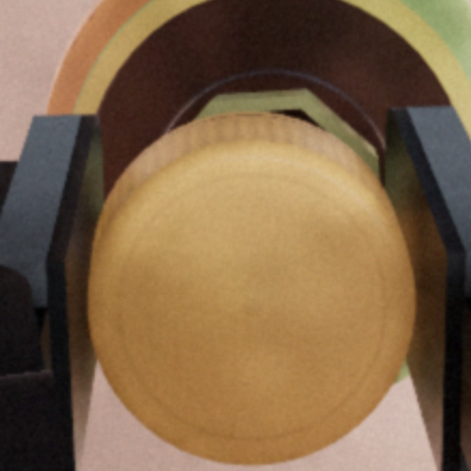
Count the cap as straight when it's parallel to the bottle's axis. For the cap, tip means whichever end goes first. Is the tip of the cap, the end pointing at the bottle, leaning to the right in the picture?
No
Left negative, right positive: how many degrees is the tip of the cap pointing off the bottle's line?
-5°
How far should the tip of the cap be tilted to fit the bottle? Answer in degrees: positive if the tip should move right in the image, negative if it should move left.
+5°
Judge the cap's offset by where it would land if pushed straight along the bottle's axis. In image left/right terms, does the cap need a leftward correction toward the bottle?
No
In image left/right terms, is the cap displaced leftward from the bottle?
Yes
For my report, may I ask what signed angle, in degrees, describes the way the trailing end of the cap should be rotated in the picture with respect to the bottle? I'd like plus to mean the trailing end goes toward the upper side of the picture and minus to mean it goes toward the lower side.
+4°
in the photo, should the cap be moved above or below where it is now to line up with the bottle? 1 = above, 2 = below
1
